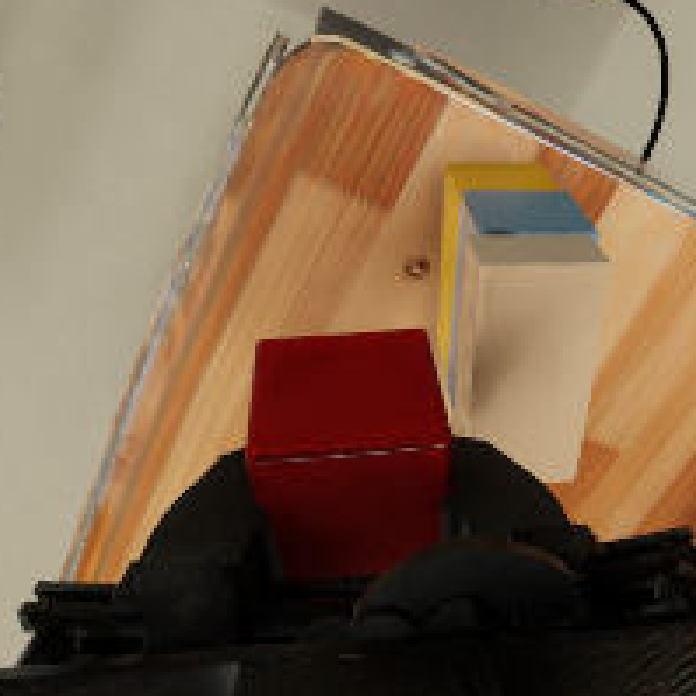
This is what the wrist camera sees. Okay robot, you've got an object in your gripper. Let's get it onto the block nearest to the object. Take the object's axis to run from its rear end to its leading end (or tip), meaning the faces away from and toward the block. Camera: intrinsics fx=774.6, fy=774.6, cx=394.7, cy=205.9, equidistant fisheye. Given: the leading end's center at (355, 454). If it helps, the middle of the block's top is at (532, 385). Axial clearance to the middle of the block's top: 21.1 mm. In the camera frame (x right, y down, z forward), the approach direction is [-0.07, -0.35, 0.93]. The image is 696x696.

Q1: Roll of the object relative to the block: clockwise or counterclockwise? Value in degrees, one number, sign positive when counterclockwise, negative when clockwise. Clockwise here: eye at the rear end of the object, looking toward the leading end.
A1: 5

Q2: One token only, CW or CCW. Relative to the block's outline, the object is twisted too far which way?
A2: CCW

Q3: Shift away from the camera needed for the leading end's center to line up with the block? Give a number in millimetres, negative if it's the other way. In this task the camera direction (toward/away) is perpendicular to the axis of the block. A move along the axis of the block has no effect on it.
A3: 8.5

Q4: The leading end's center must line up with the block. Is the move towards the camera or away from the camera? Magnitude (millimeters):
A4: Away, 8.5 mm

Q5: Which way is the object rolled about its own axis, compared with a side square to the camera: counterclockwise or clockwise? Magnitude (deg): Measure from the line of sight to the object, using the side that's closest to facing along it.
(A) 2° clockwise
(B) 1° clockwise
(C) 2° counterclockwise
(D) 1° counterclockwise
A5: C

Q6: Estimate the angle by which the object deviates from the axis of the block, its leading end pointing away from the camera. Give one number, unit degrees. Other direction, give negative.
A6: -6

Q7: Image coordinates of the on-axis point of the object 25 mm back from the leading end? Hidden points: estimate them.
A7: (361, 553)

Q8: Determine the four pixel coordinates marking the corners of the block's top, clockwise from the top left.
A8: (478, 264), (614, 262), (575, 482), (458, 489)

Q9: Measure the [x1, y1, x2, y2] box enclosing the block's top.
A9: [458, 262, 614, 489]

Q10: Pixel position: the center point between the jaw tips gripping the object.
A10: (359, 496)

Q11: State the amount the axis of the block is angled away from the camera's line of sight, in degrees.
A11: 37°

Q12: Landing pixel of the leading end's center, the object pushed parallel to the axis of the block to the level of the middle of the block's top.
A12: (352, 393)

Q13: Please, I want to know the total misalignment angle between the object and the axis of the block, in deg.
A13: 6°
